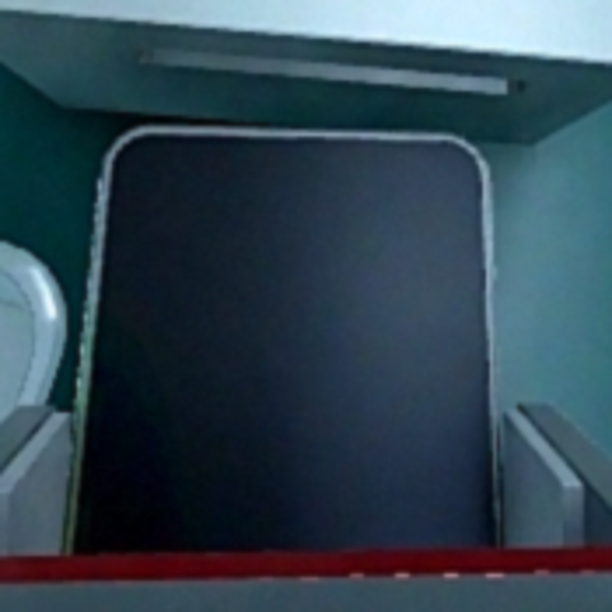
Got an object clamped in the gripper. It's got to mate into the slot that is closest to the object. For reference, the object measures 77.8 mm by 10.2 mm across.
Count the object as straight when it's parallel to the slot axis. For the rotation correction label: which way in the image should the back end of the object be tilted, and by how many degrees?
Left, 4°
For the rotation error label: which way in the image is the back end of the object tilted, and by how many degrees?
Right, 4°
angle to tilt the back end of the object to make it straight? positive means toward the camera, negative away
-4°
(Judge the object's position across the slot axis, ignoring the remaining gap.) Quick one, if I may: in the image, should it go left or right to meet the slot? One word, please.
right
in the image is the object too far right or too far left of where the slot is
too far left
